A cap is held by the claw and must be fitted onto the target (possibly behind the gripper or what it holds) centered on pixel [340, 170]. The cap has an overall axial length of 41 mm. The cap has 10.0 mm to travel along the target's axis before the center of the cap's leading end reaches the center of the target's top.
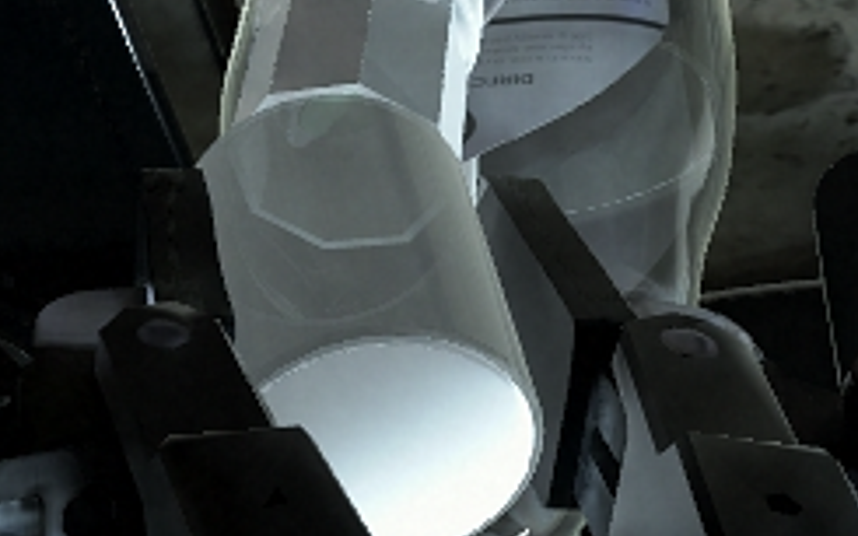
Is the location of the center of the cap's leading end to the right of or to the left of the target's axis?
Left

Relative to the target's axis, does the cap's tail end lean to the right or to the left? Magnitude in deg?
14° right

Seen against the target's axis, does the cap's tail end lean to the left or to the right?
Right

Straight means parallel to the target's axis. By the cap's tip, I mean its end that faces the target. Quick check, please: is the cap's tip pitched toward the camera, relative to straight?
No

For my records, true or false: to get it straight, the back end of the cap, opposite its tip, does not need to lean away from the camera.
False

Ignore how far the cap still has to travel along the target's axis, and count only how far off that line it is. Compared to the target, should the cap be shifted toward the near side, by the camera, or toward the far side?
Toward the far side, 1.3 mm.

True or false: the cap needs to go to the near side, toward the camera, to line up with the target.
False

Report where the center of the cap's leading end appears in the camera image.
(322, 216)

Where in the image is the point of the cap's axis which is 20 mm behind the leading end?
(347, 322)

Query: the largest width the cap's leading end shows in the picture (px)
290

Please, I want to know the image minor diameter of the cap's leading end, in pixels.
228

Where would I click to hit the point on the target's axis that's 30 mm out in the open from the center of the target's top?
(309, 347)

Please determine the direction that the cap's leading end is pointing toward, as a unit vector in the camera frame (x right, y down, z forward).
[-0.02, -0.55, 0.84]

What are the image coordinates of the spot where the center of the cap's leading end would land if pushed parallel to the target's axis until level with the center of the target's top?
(332, 161)
